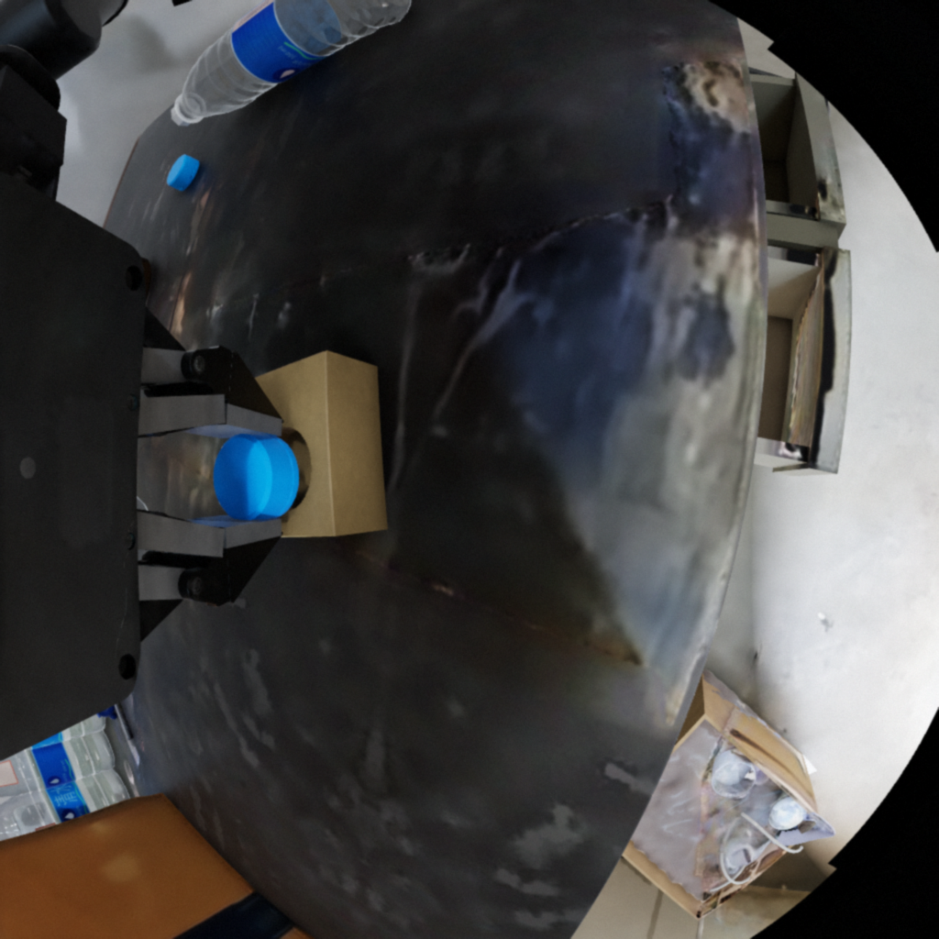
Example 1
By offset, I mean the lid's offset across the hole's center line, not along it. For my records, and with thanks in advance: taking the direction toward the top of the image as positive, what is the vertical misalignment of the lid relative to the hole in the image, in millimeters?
-3.0 mm
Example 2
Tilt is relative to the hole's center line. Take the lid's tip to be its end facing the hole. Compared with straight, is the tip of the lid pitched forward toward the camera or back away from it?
The tip is pitched back away from the camera.
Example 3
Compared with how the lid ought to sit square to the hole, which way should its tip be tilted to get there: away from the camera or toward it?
Toward it
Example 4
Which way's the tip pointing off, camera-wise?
Away from the camera.
